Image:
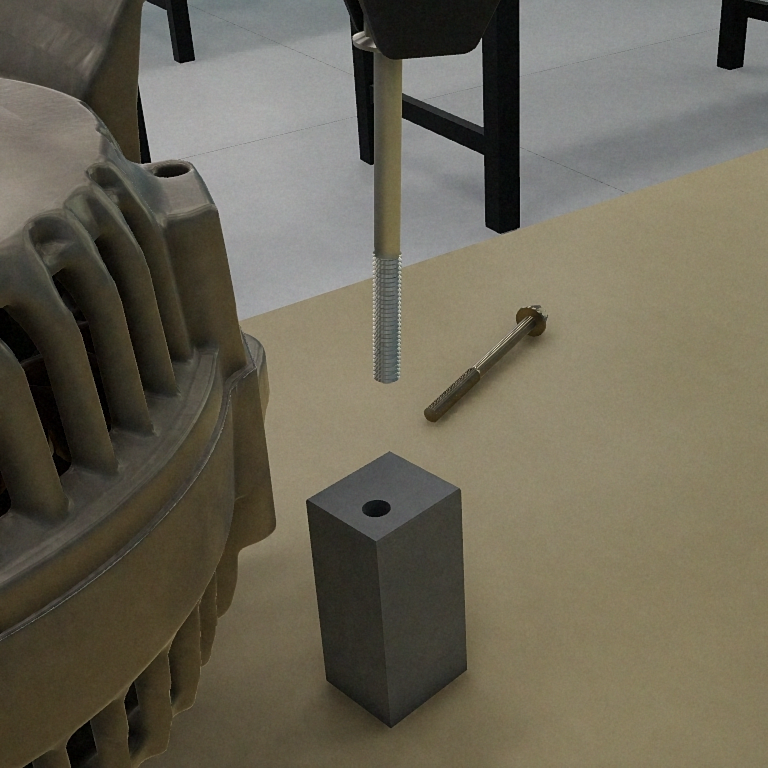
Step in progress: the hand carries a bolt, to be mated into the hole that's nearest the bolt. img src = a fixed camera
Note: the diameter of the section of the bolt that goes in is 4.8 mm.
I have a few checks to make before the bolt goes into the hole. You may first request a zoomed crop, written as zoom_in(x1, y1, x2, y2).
zoom_in(210, 190, 590, 570)
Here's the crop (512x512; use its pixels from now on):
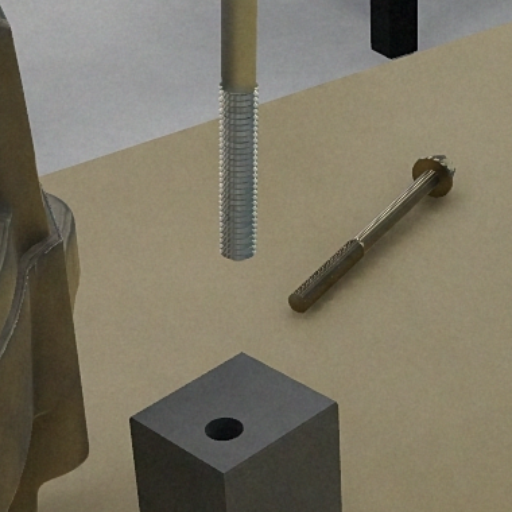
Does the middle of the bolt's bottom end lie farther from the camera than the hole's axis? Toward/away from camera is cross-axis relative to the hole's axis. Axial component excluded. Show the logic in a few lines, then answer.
Lower end at (237, 254), hole at (224, 429)
Gap along the axis ≈ 29.3 mm
Pushed straight in, it lands at (250, 437)
Its miss has a component of 10.1 px closer to the camera
Scale that way ≈ 4.31 px/mm
Offset = 10.1 / 4.31 = 2.3 mm
Final answer: No
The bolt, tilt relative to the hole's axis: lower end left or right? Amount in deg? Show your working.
Lower end at (237, 254)
30 mm back along its center line: (239, 40)
If it were straight, that would be at (223, 38)
The difference has a component of 15.4 px right
At about 8.38 px/mm, that's 15.4 / 8.38 = 1.8 mm
Its back end leans asin(1.8 / 30) = 3° that way, so its lower end points left
Final answer: 3° left
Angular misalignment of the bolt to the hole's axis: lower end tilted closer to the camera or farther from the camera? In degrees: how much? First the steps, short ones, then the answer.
Lower end at (237, 254)
30 mm back along its center line: (239, 40)
If it were straight, that would be at (223, 38)
The difference has a component of 3.0 px closer to the camera
At about 3.24 px/mm, that's 3.0 / 3.24 = 0.9 mm
Its back end leans asin(0.9 / 30) = 2° that way, so its lower end points farther from the camera
Final answer: 2° farther
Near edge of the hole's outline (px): (224, 440)
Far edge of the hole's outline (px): (223, 417)
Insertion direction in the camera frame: [0.06, 0.86, 0.51]
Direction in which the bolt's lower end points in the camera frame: [0.00, 0.85, 0.53]
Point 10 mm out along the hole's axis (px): (219, 369)
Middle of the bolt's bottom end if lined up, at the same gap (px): (209, 247)
